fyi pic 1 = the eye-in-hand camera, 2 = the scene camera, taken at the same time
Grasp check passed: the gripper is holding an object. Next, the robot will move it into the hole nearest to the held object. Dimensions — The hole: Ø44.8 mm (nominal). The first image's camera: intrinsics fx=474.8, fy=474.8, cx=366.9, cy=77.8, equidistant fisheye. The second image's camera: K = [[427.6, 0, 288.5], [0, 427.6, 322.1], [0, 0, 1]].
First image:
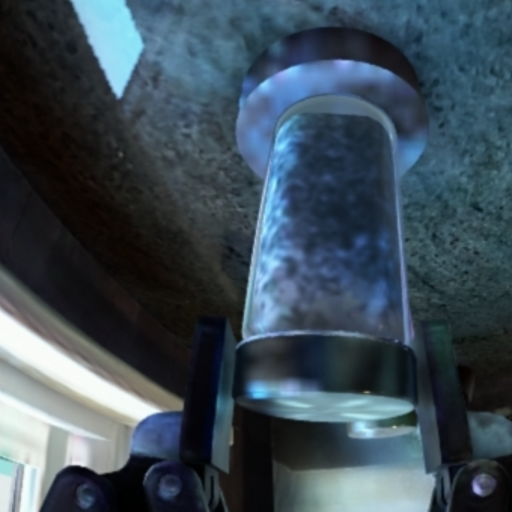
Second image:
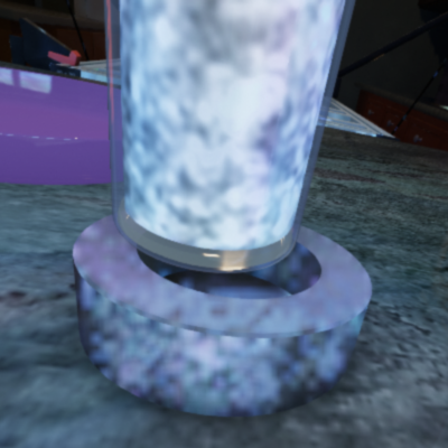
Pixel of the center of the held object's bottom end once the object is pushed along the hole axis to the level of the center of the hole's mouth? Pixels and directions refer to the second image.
(206, 246)
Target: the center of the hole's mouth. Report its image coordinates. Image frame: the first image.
(333, 140)
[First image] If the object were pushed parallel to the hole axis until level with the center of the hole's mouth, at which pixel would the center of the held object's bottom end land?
(334, 126)
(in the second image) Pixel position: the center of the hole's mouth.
(232, 252)
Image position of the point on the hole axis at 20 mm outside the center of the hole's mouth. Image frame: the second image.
(243, 170)
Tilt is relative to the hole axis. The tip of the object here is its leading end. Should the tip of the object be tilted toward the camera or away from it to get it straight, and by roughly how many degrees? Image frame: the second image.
Toward the camera, 5°
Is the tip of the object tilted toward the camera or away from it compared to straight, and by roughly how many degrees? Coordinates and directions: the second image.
Away from the camera, 5°
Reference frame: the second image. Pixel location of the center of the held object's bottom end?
(208, 230)
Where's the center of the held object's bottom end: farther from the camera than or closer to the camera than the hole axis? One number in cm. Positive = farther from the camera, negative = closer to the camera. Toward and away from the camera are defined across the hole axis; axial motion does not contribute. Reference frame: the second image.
0.2
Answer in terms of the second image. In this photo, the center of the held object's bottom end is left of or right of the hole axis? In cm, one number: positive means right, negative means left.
-0.6
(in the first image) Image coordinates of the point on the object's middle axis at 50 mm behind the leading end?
(329, 264)
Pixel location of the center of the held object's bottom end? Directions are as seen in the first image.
(334, 134)
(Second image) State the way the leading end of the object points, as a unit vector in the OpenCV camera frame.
[-0.21, 0.78, 0.59]
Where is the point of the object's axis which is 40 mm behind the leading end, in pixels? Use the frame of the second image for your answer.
(228, 37)
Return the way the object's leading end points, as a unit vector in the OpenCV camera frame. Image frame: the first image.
[-0.01, -0.64, 0.77]
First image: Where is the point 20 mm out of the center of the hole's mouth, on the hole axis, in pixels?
(335, 182)
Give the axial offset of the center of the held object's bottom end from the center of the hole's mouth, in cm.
0.4 cm
